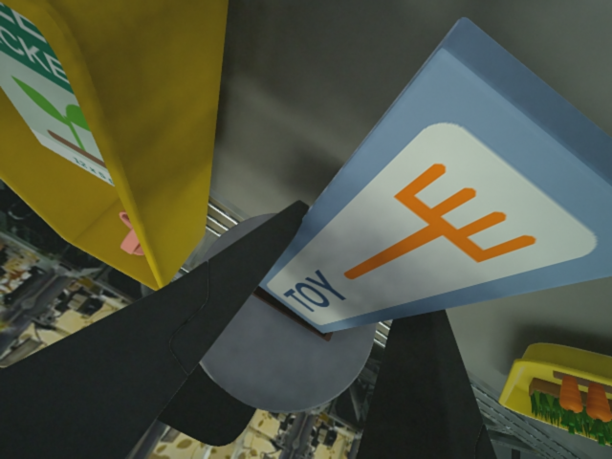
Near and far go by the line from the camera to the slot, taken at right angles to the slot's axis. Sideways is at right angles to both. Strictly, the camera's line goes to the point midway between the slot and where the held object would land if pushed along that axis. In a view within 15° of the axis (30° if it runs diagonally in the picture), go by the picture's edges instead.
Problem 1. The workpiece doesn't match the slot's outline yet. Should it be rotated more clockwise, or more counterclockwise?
It should be rotated more counterclockwise.

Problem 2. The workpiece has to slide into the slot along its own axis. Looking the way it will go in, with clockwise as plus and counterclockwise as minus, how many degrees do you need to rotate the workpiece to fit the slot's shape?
-5°

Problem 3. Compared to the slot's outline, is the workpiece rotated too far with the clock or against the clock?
with

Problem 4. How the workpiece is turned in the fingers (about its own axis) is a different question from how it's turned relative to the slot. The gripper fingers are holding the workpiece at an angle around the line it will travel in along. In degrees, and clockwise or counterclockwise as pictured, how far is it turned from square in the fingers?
6 degrees, clockwise
